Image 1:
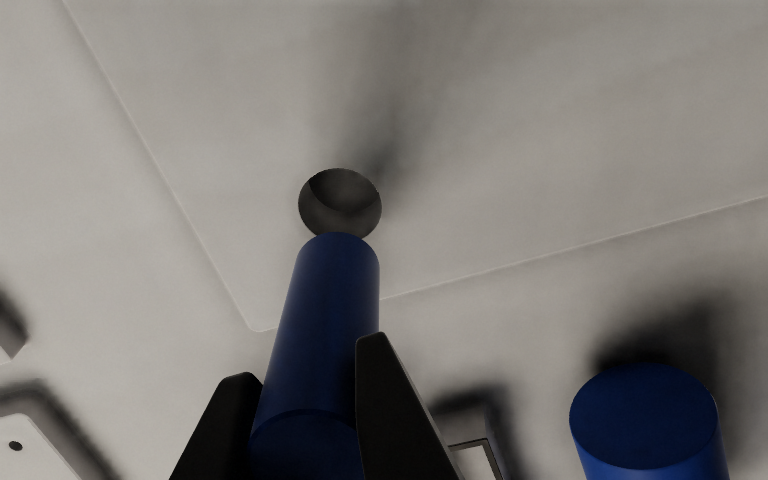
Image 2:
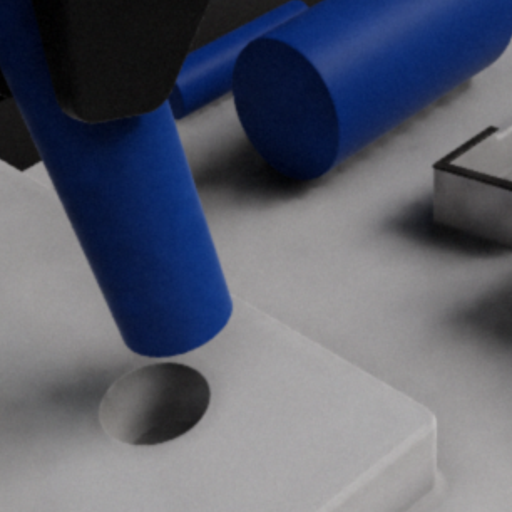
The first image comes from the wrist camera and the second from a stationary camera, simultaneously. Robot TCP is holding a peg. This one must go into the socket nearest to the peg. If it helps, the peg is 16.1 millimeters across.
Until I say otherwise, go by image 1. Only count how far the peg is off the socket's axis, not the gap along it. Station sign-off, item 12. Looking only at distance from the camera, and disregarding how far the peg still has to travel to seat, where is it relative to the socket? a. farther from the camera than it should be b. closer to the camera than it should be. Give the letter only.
a
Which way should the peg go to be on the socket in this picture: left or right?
left
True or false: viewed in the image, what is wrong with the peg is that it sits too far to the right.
True
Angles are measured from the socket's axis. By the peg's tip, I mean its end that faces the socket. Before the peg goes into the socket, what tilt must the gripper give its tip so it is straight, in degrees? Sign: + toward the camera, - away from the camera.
+4°
